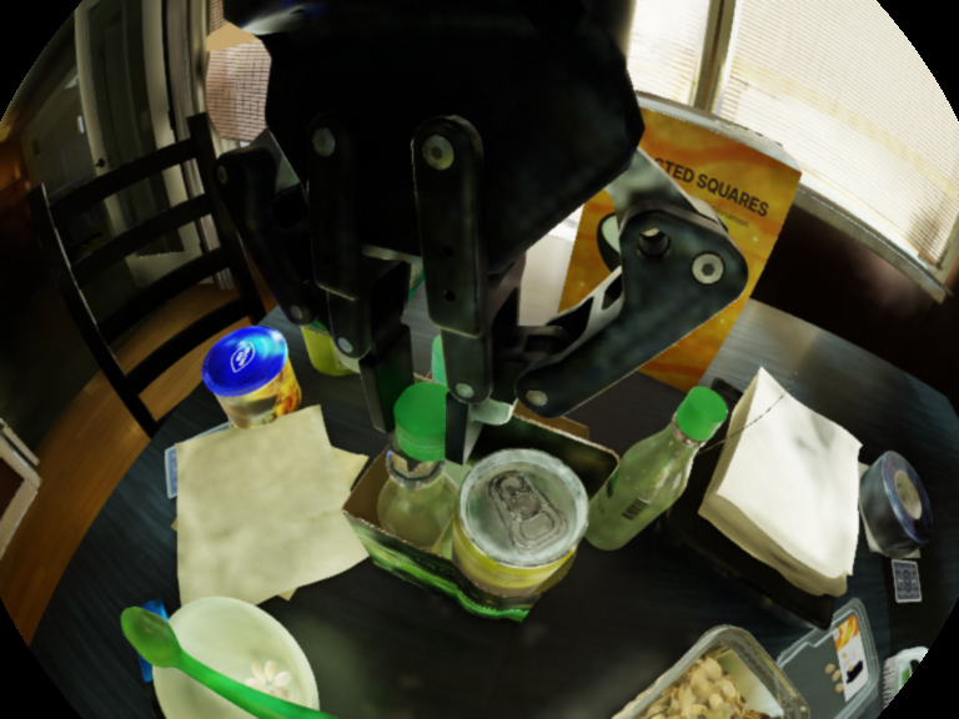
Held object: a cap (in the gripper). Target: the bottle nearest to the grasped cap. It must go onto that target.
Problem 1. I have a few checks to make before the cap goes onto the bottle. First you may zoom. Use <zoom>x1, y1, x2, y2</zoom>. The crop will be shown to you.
<zoom>350, 360, 500, 510</zoom>
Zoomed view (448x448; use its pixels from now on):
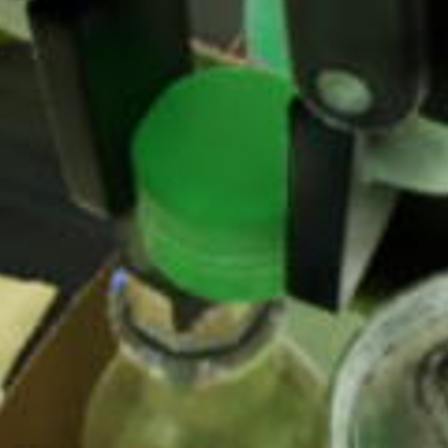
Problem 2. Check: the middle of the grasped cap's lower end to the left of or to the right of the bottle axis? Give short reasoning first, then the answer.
Lower end at [241, 226], bottle at [189, 235]
Gap along the axis ≈ 3.0 mm
Pushed straight on, it lands at [241, 238]
Its miss has a component of 51.9 px to the right
Scale that way ≈ 7.52 px/mm
Offset = 51.9 / 7.52 = 6.9 mm
So: right
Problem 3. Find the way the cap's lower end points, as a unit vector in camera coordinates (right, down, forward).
[-0.08, 0.73, 0.68]
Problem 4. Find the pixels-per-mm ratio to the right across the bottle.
7.5
